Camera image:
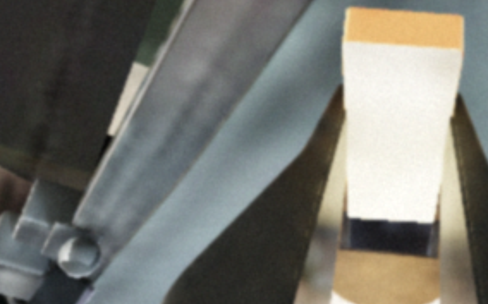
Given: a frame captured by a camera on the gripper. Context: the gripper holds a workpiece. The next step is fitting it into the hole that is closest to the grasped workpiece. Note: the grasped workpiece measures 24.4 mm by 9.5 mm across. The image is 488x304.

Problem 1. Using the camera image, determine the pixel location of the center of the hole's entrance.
[390, 234]
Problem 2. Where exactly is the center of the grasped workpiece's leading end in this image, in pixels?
[391, 205]
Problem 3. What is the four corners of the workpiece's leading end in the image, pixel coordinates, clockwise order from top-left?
[350, 188], [434, 194], [433, 223], [347, 217]
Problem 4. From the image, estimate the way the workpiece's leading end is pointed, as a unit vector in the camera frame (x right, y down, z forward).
[-0.07, 0.54, 0.84]
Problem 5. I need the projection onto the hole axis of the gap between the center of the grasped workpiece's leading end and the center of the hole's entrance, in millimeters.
25.4
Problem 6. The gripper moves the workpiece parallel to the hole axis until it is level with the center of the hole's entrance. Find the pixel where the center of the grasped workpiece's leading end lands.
[387, 246]
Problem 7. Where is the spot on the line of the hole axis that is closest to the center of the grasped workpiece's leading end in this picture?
[394, 193]
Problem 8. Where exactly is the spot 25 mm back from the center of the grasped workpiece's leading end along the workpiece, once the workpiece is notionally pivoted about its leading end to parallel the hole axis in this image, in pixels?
[396, 156]
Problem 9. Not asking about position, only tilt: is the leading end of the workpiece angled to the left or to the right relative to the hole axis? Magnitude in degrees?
1° right
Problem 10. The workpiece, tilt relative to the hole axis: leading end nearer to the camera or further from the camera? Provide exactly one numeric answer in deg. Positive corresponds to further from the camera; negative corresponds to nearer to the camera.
2
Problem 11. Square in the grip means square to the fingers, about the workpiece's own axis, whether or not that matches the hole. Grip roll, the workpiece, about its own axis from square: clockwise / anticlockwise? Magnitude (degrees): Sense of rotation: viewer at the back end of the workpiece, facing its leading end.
0°
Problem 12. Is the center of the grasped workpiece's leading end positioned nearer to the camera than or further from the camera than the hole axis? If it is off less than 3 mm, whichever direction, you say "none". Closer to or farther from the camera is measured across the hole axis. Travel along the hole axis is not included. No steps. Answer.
Nearer
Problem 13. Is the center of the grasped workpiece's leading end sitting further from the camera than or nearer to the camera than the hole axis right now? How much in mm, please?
4.3 mm nearer
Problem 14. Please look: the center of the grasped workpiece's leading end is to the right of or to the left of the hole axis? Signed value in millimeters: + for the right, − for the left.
-0.4
